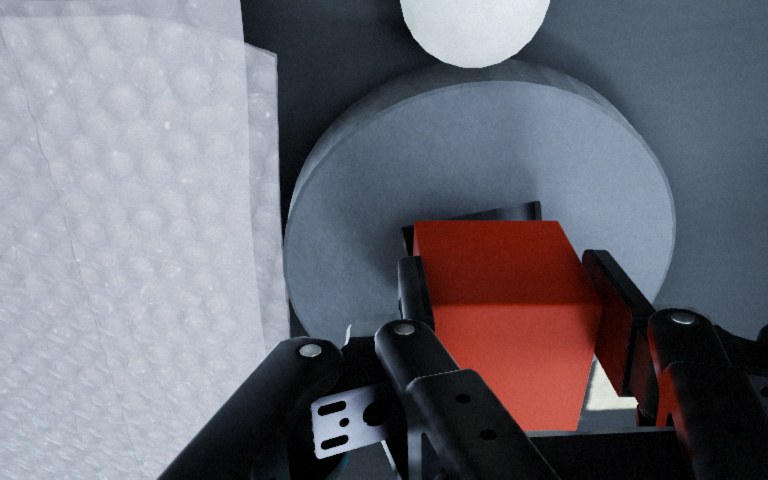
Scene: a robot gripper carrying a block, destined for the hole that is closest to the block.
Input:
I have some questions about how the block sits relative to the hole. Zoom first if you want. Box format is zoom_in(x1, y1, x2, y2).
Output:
zoom_in(370, 90, 680, 400)
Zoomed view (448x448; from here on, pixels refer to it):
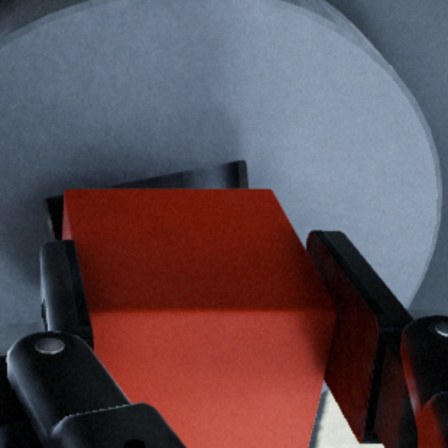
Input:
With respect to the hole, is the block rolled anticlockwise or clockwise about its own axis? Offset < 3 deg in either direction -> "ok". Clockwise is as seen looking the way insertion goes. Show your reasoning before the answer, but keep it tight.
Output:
Across its leading end, its midline runs from (60,274) to (257,274)
Matched to the hole, that would run from (62,293) to (258,255)
So it's rolled about 13° clockwise
Answer: clockwise
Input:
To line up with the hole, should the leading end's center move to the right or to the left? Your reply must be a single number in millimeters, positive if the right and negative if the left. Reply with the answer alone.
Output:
0.1
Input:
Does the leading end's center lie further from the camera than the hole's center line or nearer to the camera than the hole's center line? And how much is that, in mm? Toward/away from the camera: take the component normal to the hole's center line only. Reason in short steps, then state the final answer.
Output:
Leading end at (159,274), hole at (156,259)
Gap along the axis ≈ 11.9 mm
Pushed straight in, it lands at (151,243)
Its miss has a component of 17.4 px nearer to the camera
Scale that way ≈ 3.42 px/mm
Offset = 17.4 / 3.42 = 5.1 mm
Answer: 5.1 mm nearer
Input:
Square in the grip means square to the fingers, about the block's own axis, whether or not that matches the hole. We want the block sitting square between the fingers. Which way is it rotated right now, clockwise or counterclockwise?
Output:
Right now it's rotated clockwise, by 2°.
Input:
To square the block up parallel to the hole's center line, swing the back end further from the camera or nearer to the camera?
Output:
further
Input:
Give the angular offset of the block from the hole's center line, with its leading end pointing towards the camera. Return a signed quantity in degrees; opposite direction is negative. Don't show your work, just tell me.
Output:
-4
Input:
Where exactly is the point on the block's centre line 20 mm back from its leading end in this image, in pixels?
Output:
(175,329)
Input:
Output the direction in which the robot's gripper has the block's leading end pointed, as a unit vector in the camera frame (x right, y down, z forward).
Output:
[-0.03, -0.50, 0.86]
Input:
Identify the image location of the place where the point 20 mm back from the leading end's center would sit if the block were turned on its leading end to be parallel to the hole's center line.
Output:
(174,334)
